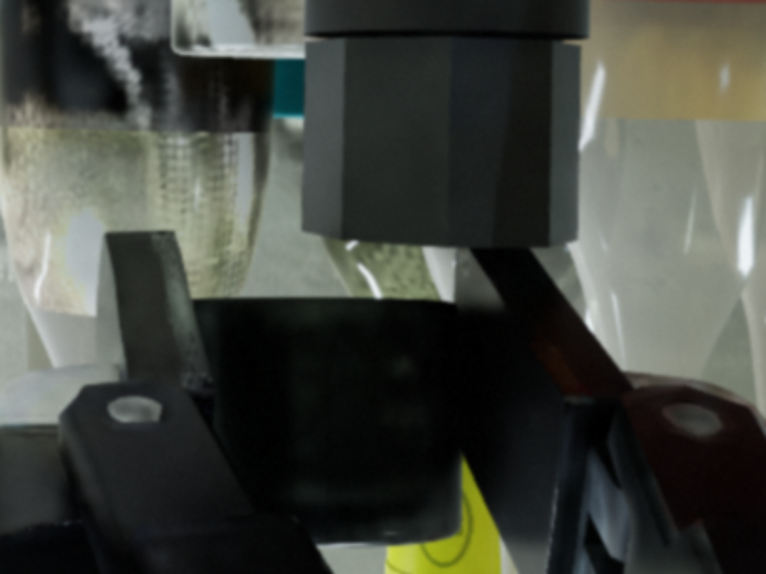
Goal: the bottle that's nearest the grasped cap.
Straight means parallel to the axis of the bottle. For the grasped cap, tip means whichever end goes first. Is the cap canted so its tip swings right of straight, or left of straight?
Left

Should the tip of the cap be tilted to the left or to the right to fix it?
The tip should be tilted to the right.

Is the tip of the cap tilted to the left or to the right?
The tip is tilted to the left.

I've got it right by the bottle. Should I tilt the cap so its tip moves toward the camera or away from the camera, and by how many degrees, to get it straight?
Tip toward the camera, 9°

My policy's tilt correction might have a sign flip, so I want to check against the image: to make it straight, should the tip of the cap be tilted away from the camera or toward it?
The tip should be tilted toward the camera.

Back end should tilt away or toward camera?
away

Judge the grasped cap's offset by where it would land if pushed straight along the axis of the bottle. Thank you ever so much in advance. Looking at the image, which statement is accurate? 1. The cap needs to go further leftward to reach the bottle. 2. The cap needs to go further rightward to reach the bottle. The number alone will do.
2

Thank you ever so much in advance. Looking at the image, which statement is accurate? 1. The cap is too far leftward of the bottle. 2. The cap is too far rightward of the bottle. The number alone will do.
1
